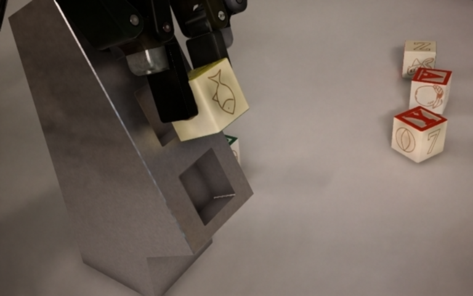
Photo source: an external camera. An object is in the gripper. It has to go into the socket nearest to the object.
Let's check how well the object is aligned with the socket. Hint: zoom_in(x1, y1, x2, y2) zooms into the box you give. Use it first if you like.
zoom_in(80, 0, 260, 180)
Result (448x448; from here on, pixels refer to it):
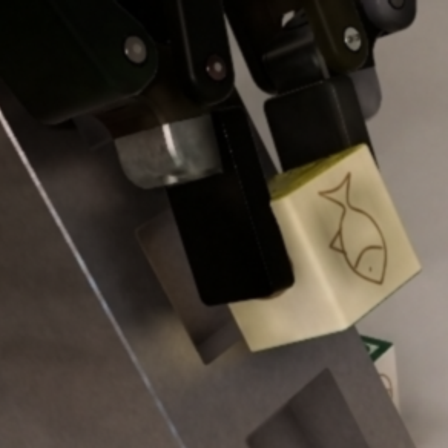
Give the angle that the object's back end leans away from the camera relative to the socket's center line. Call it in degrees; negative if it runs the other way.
-1
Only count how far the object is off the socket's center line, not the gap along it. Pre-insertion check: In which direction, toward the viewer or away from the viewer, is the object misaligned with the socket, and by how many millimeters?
Away from the viewer, 11.2 mm
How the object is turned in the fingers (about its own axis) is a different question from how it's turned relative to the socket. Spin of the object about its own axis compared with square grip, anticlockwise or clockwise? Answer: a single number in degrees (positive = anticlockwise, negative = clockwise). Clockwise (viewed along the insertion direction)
8
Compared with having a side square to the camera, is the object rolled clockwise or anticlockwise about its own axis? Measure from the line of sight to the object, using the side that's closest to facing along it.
Anticlockwise
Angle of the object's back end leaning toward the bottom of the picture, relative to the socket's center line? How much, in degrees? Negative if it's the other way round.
1
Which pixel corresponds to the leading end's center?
(262, 263)
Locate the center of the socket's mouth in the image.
(216, 266)
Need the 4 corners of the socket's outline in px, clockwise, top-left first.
(131, 228), (228, 170), (294, 300), (205, 366)
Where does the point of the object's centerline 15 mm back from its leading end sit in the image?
(308, 249)
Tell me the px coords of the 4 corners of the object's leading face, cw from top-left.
(186, 227), (274, 175), (331, 296), (249, 354)
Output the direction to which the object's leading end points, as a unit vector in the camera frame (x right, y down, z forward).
[-0.72, 0.14, 0.68]
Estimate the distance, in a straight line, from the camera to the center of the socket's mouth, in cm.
30.3 cm
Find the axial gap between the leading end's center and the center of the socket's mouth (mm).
2.0 mm
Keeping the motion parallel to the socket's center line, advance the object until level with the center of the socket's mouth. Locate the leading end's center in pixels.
(256, 265)
